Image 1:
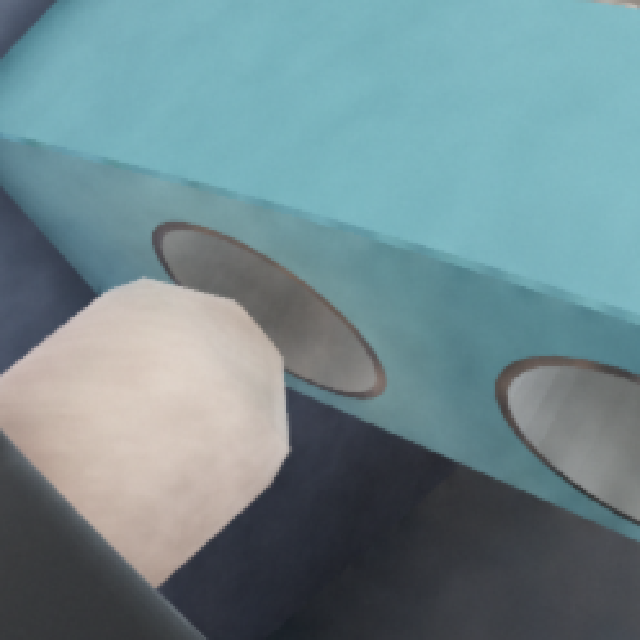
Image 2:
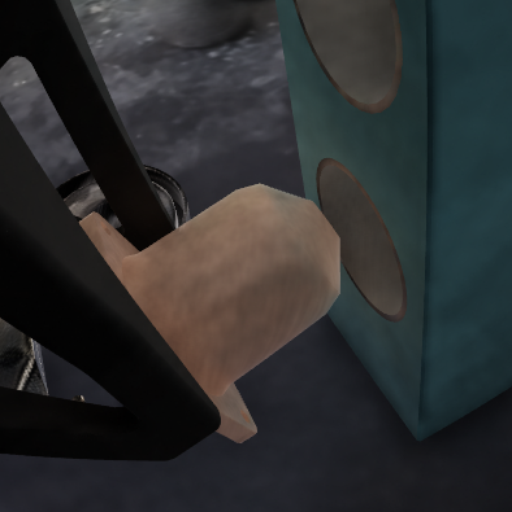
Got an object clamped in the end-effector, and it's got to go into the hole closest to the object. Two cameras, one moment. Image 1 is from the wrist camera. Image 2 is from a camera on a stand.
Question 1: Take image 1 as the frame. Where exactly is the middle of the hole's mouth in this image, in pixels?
[265, 315]
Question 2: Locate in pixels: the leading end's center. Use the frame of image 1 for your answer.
[257, 329]
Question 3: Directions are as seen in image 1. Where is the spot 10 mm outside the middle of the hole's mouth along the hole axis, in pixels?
[222, 376]
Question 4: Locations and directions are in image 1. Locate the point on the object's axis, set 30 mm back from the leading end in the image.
[69, 489]
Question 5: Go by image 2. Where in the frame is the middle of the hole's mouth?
[358, 241]
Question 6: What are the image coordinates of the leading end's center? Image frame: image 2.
[326, 219]
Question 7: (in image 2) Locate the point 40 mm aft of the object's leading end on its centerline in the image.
[165, 331]
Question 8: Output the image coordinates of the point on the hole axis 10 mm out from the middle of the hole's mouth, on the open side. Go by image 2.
[313, 261]
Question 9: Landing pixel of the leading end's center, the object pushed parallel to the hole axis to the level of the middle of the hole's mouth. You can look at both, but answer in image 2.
[344, 211]
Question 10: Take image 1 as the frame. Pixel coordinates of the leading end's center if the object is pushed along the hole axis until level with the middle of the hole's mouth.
[276, 302]
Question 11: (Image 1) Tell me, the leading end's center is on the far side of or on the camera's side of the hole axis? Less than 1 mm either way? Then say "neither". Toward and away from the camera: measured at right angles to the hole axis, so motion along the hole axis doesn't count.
camera's side
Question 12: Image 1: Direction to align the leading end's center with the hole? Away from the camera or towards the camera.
away
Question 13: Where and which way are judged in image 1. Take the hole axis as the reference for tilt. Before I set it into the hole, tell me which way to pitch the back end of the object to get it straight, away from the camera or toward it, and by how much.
Toward the camera by 12°
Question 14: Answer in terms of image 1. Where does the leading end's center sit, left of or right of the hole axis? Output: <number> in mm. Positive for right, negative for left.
0.2
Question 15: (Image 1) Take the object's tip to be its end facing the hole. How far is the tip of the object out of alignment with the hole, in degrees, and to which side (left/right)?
14 degrees, right
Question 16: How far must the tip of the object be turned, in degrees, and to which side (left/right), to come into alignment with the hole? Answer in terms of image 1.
14 degrees, left
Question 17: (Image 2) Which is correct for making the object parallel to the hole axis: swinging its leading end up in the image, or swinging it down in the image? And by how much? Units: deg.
down, 12°
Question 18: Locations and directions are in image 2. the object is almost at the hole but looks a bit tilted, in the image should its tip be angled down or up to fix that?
its tip should be angled down.
